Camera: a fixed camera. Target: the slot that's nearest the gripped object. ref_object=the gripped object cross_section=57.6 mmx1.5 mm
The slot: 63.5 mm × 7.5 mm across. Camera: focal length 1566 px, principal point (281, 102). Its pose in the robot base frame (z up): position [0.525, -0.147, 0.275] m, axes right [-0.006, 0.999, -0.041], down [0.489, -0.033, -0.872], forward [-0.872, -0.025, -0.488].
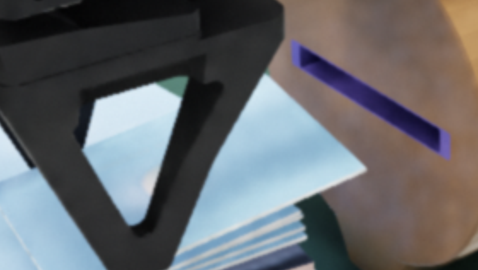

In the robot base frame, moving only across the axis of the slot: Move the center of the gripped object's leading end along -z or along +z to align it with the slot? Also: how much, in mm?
1 mm +z
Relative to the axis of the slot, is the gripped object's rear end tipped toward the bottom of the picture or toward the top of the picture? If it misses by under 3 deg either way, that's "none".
none
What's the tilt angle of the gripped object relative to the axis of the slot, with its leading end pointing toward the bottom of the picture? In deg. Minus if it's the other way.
-1
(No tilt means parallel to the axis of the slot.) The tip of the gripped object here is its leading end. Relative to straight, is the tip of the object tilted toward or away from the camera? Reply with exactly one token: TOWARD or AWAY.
TOWARD
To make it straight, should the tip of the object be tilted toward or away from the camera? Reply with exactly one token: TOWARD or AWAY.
AWAY
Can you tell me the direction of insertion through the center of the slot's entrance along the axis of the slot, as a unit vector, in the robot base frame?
[-0.58, 0.81, 0.00]
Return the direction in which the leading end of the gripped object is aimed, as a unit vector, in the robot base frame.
[-0.46, 0.88, 0.12]
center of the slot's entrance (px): (366, 96)
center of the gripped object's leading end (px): (314, 119)
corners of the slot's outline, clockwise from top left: (299, 44), (440, 129), (439, 153), (300, 67)
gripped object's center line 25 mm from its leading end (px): (233, 153)
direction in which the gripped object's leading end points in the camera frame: [0.88, -0.36, 0.32]
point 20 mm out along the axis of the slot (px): (308, 119)
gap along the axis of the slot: 18 mm
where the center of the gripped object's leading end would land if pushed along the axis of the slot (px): (367, 99)
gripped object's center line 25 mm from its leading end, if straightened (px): (238, 149)
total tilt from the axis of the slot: 11 deg
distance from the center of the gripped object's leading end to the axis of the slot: 1 mm
